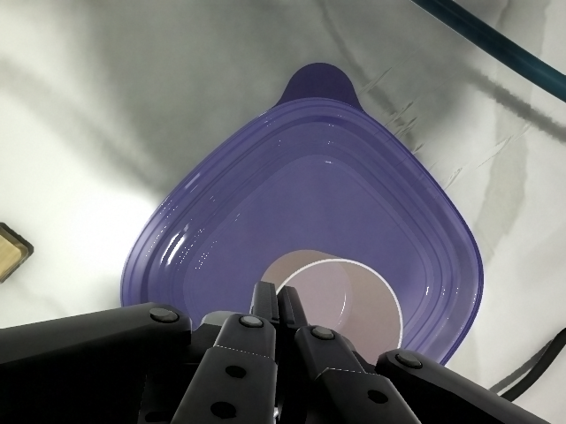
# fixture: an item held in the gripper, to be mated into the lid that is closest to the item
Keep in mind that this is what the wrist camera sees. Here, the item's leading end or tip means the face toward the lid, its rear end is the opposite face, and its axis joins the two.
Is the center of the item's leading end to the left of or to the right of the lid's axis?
Left
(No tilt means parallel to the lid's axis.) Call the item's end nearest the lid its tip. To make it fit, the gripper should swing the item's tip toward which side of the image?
Left
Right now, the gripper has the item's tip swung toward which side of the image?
Right
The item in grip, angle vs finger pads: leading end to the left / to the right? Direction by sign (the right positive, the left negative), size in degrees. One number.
-5
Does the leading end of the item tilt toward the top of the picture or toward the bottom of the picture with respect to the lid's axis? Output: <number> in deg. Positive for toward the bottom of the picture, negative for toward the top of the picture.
2
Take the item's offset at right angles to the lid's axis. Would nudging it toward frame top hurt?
Yes
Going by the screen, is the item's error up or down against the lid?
The error is up on the screen.
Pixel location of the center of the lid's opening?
x=321, y=290
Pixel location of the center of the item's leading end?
x=304, y=297
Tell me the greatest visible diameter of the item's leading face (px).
95 px
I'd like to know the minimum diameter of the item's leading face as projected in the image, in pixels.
90 px
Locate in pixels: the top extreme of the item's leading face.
x=303, y=250
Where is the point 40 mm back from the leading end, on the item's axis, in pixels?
x=328, y=323
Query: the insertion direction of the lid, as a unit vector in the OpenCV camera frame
[-0.19, -0.05, 0.98]
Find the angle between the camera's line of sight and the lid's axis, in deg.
22 deg
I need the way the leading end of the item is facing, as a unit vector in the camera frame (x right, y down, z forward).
[-0.16, -0.01, 0.99]
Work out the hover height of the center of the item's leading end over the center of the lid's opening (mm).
14.9 mm
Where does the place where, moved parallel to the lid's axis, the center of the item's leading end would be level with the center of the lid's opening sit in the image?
x=296, y=288
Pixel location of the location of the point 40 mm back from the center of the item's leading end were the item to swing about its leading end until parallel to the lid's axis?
x=331, y=328
